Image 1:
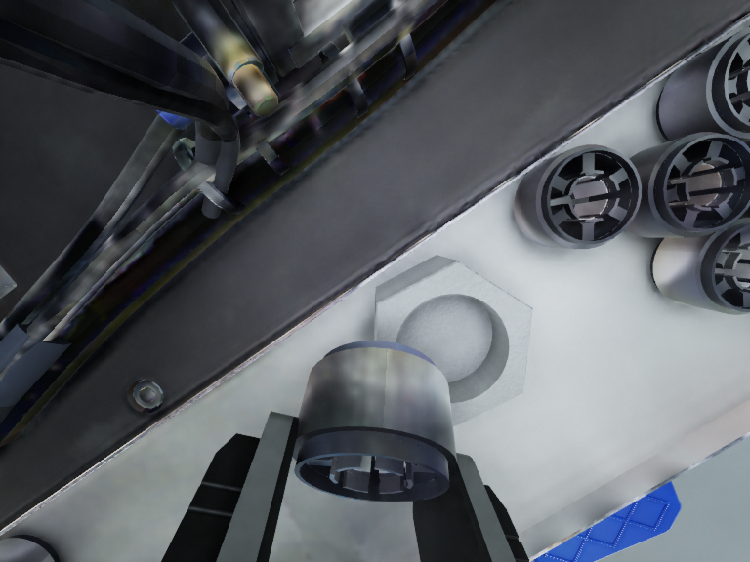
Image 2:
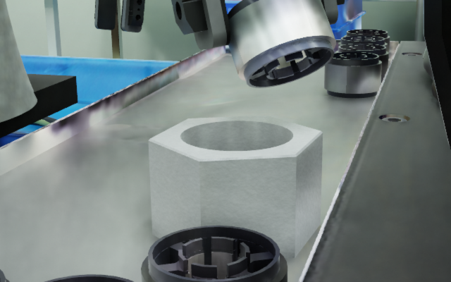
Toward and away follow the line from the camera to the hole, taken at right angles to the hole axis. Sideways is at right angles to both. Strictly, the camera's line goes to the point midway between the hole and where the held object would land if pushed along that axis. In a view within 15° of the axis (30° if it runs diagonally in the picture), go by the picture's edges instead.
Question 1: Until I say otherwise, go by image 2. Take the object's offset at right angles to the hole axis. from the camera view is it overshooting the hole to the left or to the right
to the right
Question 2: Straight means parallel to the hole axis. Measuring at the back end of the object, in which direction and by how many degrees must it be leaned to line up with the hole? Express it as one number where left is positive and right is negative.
-18°
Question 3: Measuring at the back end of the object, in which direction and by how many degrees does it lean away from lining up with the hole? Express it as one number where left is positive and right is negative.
+18°
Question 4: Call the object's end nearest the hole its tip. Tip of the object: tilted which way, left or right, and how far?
18° to the right
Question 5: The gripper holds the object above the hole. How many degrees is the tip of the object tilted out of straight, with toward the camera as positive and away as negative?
+29°
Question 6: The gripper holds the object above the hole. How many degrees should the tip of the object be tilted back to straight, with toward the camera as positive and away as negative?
-29°
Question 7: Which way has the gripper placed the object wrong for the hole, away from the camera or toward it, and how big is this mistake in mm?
Away from the camera, 16.5 mm.
